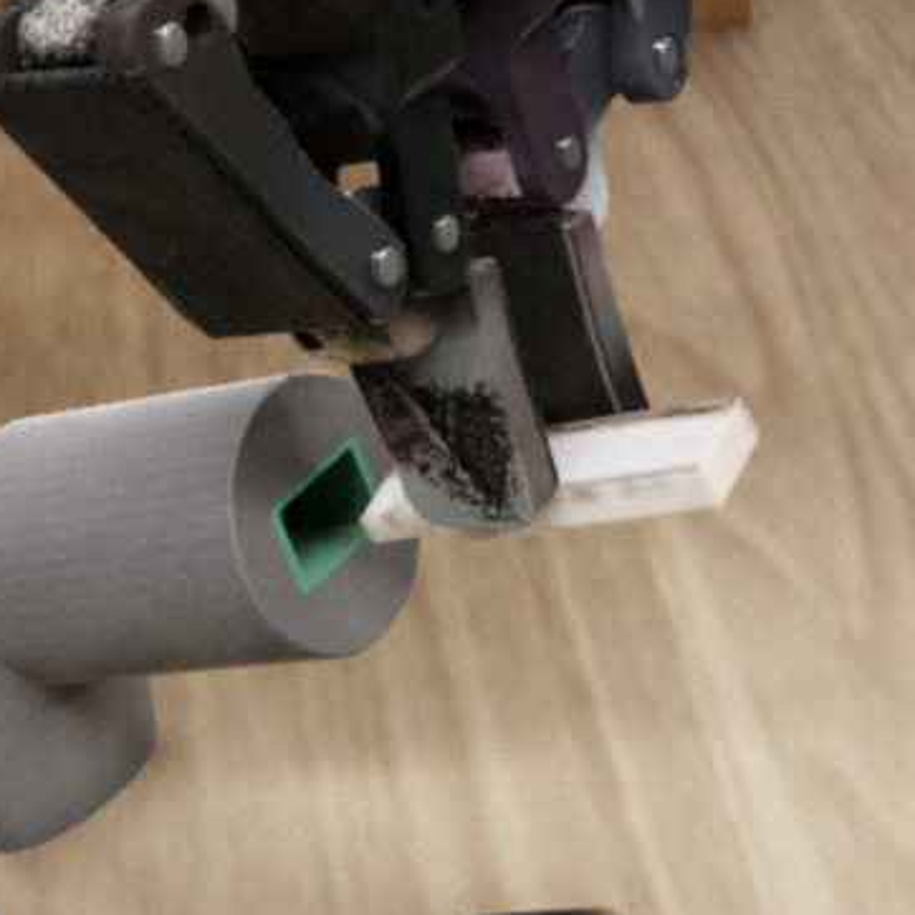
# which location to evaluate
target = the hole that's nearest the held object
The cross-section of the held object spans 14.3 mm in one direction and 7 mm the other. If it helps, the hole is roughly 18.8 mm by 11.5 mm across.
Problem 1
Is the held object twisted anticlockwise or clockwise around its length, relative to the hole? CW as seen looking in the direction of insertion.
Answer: Anticlockwise

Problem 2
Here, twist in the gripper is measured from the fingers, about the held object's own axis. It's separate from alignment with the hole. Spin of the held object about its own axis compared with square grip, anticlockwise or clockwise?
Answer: Anticlockwise

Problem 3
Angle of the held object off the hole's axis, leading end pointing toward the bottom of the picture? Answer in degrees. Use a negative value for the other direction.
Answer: 1

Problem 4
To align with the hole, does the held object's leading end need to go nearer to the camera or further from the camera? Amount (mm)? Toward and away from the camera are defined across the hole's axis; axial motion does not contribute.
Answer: 2.9 mm nearer
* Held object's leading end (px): (382, 505)
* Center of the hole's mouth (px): (328, 513)
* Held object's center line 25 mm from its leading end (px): (525, 484)
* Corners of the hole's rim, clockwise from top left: (276, 508), (350, 447), (380, 519), (307, 581)
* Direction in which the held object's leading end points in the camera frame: [-0.73, 0.09, 0.68]
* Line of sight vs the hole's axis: 49°
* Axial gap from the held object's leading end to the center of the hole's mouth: 7.5 mm
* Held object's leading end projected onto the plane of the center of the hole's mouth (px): (342, 510)
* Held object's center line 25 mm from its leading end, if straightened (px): (524, 486)
